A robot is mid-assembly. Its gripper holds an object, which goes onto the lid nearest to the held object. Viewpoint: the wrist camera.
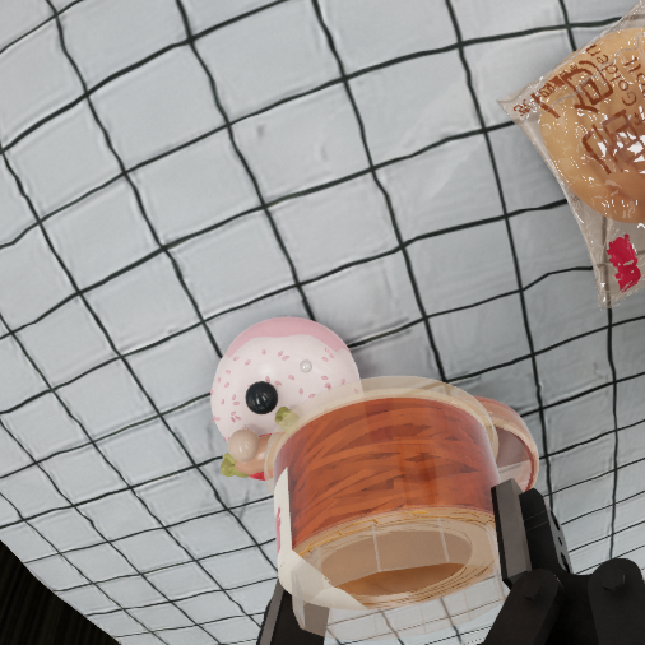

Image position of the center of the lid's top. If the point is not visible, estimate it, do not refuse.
(458, 487)
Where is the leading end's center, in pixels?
(380, 454)
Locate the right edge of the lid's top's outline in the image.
(540, 463)
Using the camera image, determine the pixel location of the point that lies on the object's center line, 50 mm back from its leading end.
(402, 582)
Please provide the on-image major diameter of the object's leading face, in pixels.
229 px
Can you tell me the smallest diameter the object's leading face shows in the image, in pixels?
136 px
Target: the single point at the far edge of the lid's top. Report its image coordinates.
(468, 537)
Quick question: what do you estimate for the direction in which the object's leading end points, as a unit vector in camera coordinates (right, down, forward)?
[-0.13, -0.73, 0.67]
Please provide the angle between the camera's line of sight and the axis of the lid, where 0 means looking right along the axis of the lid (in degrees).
48.4 degrees
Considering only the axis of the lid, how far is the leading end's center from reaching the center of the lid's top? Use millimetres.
10.7 mm
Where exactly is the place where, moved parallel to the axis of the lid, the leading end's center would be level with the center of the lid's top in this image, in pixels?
(377, 435)
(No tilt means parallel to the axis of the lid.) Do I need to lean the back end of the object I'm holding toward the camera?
Yes.
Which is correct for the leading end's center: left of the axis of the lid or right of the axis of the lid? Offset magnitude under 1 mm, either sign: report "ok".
Left
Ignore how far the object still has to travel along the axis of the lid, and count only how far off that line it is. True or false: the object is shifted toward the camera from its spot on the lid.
True
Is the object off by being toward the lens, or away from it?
Toward the lens, 39.8 mm.
